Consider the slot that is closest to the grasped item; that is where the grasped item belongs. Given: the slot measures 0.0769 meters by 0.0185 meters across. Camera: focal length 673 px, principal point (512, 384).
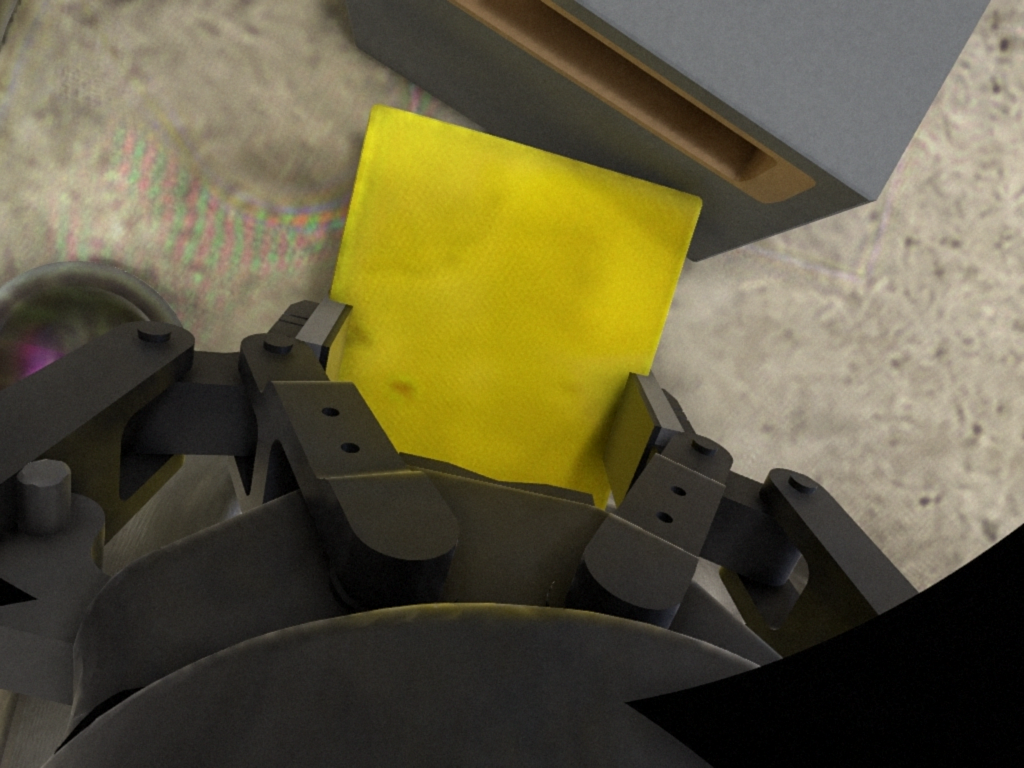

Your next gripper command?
Tilt the grasped item's tail end 16 degrees left and 14 degrees to the near side, pivoting on its leading end. Roll it 4 degrees counterclockwise, as seen from its tail end. Move the grasped item 1 mm right and 21 mm to the near side. Then guide it straight in.
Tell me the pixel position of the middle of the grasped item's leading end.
(542, 152)
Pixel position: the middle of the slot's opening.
(598, 68)
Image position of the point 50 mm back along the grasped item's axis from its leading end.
(486, 363)
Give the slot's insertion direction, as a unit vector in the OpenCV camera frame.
[0.50, -0.86, 0.02]
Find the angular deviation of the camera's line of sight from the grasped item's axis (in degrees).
85 degrees
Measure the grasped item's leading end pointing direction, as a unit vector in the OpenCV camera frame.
[0.26, -0.93, -0.24]
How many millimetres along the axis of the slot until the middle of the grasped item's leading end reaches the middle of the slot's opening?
13 mm
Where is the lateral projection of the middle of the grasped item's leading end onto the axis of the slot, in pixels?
(565, 123)
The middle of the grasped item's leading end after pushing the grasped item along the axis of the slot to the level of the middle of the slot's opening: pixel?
(570, 104)
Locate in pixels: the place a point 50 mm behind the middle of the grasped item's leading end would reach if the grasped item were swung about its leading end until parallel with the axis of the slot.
(429, 345)
